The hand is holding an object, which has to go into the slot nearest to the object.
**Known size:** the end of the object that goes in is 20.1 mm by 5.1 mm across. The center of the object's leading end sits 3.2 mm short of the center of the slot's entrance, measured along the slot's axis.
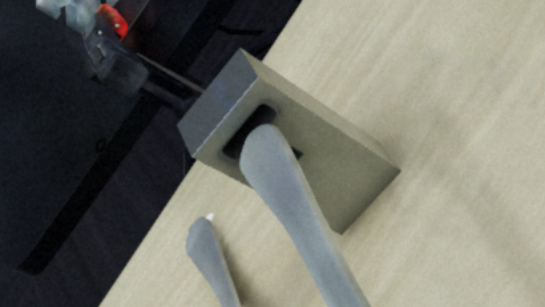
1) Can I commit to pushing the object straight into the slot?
No. Swing the object's back end 3° to the near side, pivoting on its leading end. Roll it 7° clockwise, as seen from its back end. Then guide it straight in.
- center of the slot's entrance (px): (249, 132)
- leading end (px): (251, 136)
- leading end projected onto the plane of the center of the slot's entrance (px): (249, 131)
